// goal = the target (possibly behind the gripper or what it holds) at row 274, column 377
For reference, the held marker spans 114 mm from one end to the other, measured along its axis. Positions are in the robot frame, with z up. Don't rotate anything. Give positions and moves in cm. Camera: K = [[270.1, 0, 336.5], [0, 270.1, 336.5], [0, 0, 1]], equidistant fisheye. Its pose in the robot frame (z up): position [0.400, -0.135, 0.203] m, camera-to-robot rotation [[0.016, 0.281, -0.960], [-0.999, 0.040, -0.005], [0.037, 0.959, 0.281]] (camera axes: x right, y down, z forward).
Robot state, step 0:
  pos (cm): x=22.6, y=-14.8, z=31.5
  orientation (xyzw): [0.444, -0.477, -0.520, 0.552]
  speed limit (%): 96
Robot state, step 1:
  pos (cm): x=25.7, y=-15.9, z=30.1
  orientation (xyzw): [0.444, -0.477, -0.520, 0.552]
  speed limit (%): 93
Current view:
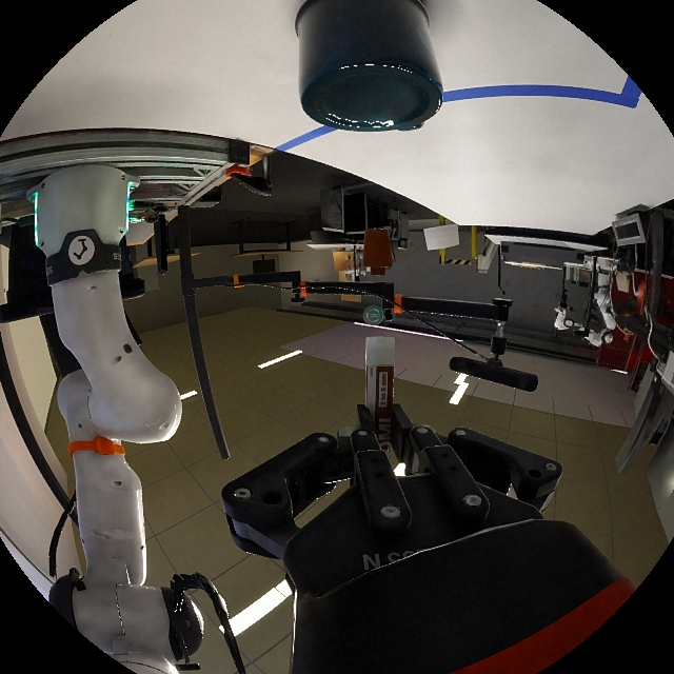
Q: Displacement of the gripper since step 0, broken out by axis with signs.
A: x=3.1, y=-1.1, z=-1.4
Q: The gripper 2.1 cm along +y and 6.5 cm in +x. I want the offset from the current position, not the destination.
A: x=6.5, y=2.1, z=0.0
